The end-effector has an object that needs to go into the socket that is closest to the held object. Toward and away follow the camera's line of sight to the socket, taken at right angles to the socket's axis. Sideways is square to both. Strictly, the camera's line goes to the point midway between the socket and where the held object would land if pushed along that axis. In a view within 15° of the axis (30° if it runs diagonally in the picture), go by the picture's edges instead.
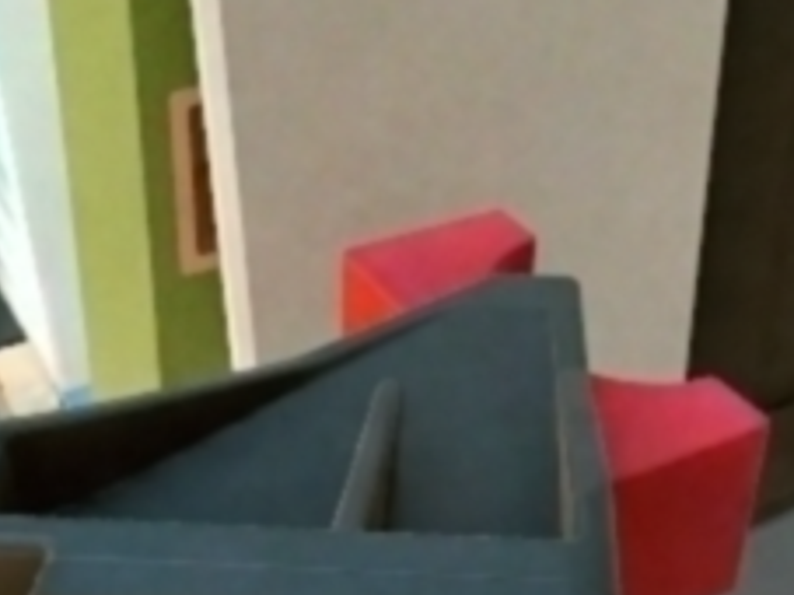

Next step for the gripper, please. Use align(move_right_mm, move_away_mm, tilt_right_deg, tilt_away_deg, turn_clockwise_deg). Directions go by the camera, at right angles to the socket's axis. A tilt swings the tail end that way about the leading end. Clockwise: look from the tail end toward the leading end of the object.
align(-1.1, 0.5, 0, 0, -1)

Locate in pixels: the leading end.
(418, 305)

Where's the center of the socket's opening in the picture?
(269, 165)

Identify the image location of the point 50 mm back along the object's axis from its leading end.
(613, 497)

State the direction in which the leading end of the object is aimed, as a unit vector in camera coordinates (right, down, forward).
[-0.47, -0.46, 0.75]

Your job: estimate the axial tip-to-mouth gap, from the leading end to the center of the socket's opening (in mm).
53.9 mm

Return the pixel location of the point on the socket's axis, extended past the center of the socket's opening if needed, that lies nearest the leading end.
(415, 312)

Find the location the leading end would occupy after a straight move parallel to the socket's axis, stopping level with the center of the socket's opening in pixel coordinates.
(272, 159)
